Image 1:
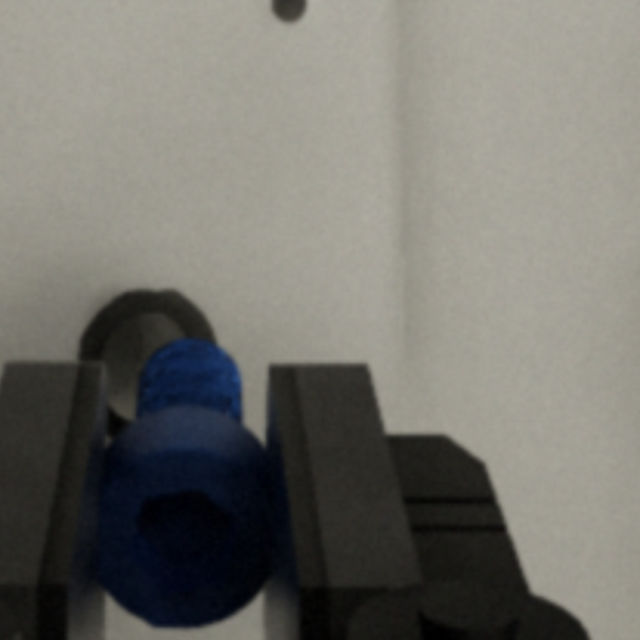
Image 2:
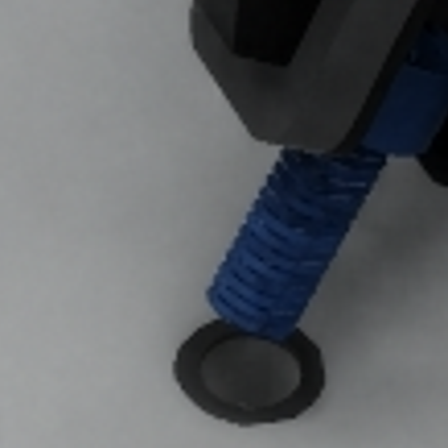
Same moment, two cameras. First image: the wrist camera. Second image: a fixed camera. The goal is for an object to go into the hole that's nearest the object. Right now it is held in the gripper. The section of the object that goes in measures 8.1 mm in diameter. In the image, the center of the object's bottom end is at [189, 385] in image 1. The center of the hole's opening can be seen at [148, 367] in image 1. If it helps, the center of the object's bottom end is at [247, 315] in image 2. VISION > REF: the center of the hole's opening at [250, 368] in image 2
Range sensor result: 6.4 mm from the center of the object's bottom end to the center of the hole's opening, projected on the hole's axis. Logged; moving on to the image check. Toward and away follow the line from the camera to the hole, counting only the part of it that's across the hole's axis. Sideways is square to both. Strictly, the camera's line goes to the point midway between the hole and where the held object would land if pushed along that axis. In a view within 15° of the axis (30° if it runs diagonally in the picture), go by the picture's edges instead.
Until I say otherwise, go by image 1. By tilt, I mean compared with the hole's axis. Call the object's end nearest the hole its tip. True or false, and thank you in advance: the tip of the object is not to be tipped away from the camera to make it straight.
True
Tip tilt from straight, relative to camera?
22° away from the camera.
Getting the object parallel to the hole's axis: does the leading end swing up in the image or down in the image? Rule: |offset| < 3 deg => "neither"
Down
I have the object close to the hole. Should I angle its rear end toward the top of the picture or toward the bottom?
Top
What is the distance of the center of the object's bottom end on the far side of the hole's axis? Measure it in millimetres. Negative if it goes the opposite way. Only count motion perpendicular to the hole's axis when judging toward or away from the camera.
1
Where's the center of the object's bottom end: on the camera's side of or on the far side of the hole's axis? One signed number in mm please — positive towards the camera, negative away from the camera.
-1
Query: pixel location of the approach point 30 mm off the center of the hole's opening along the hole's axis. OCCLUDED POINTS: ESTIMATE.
[341, 431]
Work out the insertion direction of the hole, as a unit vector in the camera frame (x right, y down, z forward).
[-0.49, 0.03, 0.87]
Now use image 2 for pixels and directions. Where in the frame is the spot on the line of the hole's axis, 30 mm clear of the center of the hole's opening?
[268, 113]
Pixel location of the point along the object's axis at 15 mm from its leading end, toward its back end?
[325, 169]
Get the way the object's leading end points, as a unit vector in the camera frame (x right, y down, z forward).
[-0.40, 0.82, 0.40]
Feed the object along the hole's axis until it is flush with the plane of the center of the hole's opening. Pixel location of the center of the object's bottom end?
[244, 365]
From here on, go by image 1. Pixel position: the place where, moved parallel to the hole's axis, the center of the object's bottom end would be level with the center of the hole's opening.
[153, 373]
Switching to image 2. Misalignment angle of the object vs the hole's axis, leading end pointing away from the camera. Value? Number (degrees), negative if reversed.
-20
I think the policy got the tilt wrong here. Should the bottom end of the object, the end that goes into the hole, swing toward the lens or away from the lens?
away
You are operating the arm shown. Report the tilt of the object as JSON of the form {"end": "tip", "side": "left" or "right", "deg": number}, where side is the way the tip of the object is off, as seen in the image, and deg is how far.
{"end": "tip", "side": "left", "deg": 22}
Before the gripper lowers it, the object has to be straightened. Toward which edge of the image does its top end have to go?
Left
